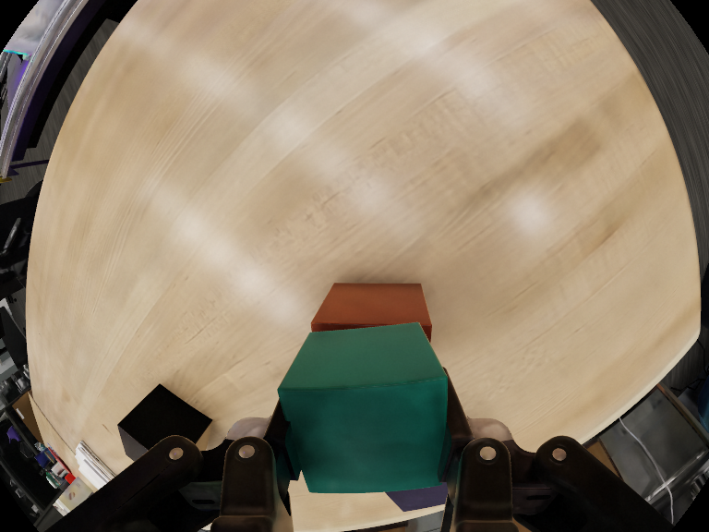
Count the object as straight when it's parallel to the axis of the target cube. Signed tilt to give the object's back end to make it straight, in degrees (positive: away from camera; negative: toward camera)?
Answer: +9.4°

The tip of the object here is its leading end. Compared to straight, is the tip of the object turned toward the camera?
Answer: No

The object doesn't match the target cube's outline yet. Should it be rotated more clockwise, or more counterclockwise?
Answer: It should be rotated more clockwise.

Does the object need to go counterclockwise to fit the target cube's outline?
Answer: No

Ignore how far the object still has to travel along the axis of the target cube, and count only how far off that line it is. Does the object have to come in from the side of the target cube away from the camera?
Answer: No

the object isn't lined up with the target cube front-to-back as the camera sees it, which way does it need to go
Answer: back, away from the camera

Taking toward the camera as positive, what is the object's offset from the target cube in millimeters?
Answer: 3 mm

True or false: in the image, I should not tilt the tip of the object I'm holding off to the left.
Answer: True

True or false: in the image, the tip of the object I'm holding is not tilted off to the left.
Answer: False

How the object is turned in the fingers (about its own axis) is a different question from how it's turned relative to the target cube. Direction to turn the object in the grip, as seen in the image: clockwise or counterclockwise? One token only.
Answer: clockwise

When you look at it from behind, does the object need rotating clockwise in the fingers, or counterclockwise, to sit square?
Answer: clockwise

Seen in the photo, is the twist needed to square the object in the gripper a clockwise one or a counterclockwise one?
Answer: It's a clockwise twist.
